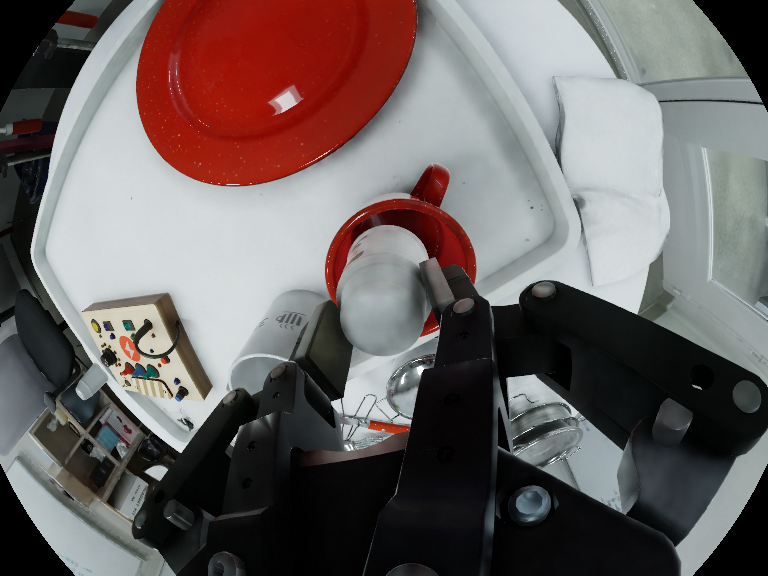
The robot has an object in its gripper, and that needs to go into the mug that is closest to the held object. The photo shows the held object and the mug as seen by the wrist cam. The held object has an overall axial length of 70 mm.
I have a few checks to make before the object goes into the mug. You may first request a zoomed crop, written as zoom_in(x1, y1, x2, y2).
zoom_in(220, 110, 560, 450)
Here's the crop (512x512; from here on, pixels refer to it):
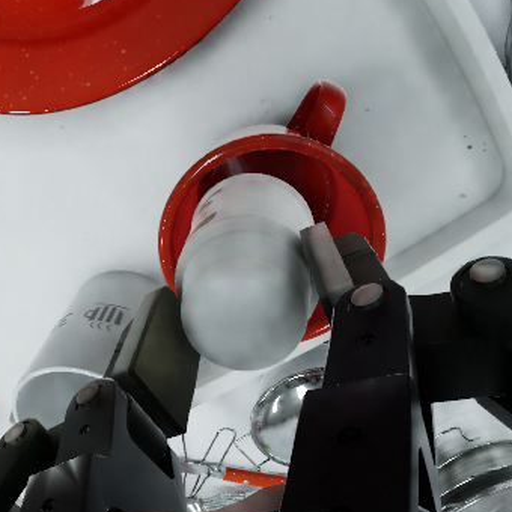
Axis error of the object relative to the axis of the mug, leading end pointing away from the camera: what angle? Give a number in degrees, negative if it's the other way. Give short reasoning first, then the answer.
Leading end at (253, 233)
50 mm back along its center line: (247, 288)
If it were straight, that would be at (252, 299)
The difference has a component of 11.2 px nearer to the camera
At about 3.33 px/mm, that's 11.2 / 3.33 = 3.4 mm
Its back end leans asin(3.4 / 50) = 4° that way, so its leading end points further from the camera
Answer: 4
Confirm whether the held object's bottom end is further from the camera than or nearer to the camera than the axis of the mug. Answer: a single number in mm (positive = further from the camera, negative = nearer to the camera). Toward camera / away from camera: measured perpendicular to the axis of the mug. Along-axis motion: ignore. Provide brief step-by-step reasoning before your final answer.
Leading end at (253, 233), mug at (273, 252)
Gap along the axis ≈ 5.5 mm
Pushed straight in, it lands at (253, 228)
Its miss has a component of 25.8 px nearer to the camera
Scale that way ≈ 2.41 px/mm
Offset = 25.8 / 2.41 = 10.7 mm
Answer: -10.7
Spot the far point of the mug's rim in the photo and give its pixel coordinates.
(277, 340)
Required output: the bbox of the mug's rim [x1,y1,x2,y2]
[169, 148, 376, 339]
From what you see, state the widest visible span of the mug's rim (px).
208
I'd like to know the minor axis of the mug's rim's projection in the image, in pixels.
191
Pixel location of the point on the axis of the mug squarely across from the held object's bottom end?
(274, 258)
